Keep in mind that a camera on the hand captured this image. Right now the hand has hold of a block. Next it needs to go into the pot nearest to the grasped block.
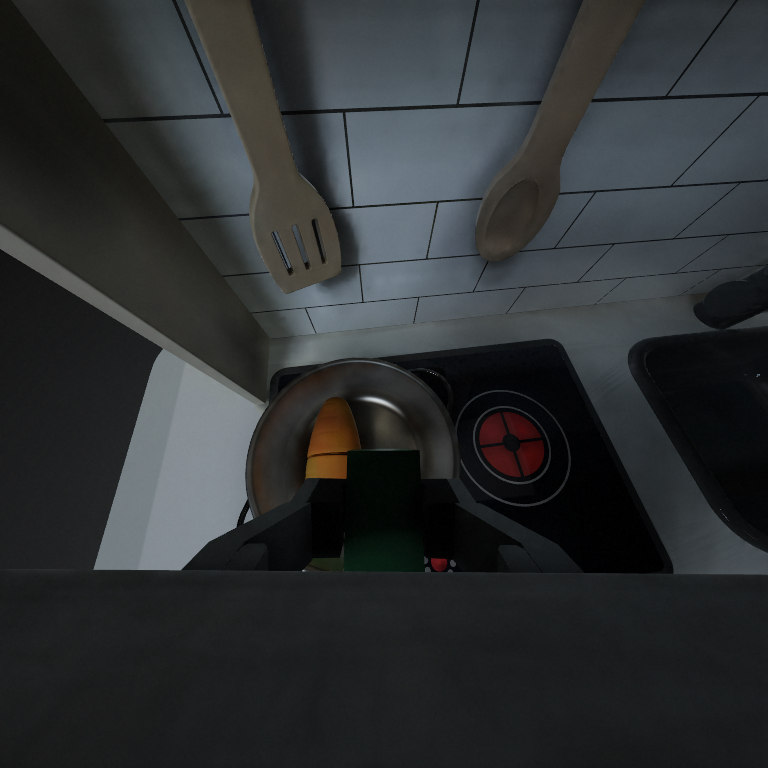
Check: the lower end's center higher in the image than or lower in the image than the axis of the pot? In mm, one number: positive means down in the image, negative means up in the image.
20.5
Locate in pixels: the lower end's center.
(377, 490)
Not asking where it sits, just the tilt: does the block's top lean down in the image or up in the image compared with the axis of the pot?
Down
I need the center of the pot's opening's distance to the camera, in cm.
13.8 cm
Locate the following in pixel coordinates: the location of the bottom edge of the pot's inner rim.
(348, 575)
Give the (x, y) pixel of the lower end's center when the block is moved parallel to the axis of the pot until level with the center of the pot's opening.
(378, 489)
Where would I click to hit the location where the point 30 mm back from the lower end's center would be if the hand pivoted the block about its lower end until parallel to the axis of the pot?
(376, 492)
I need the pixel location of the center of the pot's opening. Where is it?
(354, 449)
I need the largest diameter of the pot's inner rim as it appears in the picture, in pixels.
217 px
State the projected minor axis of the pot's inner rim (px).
202 px
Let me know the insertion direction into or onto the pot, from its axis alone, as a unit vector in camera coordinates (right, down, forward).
[-0.01, 0.39, 0.92]
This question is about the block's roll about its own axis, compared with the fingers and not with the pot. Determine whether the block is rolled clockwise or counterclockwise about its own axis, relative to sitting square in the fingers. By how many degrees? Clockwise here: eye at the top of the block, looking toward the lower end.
Counterclockwise, 1°
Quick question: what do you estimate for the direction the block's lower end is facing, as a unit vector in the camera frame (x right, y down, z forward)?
[-0.09, 0.25, 0.96]
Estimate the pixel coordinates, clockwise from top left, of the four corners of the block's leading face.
(352, 449), (402, 448), (404, 533), (349, 536)
